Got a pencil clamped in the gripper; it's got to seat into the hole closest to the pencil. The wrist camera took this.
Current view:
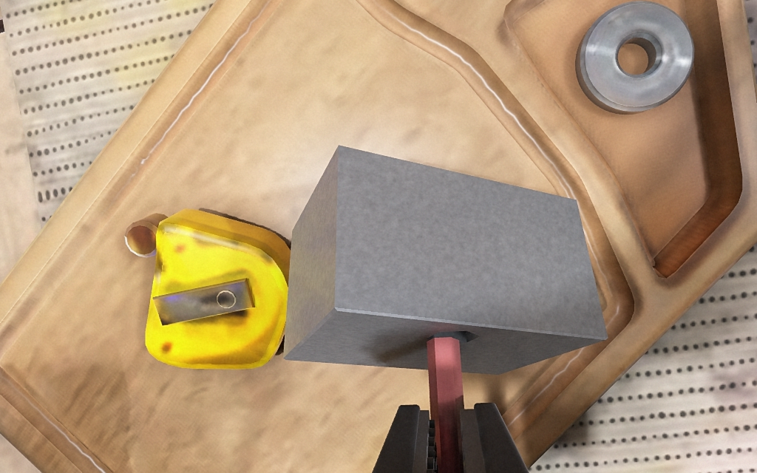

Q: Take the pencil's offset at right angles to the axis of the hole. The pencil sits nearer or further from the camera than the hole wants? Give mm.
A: Nearer, 2 mm.

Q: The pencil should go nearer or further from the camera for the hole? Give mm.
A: Further, 2 mm.

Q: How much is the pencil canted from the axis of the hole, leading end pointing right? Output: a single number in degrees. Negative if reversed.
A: 1

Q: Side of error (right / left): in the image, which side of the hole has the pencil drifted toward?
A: Left

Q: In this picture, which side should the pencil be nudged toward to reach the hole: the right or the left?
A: It should be nudged toward the right.

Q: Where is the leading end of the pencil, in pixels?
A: [442, 340]

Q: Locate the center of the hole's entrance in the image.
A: [453, 337]

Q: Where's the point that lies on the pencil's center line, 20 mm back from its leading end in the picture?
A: [448, 431]

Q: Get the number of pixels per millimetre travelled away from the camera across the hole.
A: 1.1

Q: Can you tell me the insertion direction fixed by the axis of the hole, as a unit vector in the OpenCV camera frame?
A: [-0.02, -0.89, 0.45]

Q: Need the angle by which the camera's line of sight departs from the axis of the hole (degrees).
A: 75°

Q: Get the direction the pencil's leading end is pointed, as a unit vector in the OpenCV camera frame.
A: [-0.01, -0.90, 0.43]

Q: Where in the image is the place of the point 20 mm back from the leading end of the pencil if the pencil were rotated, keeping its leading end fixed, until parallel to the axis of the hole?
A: [449, 431]

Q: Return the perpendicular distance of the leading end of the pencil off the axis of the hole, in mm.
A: 3 mm
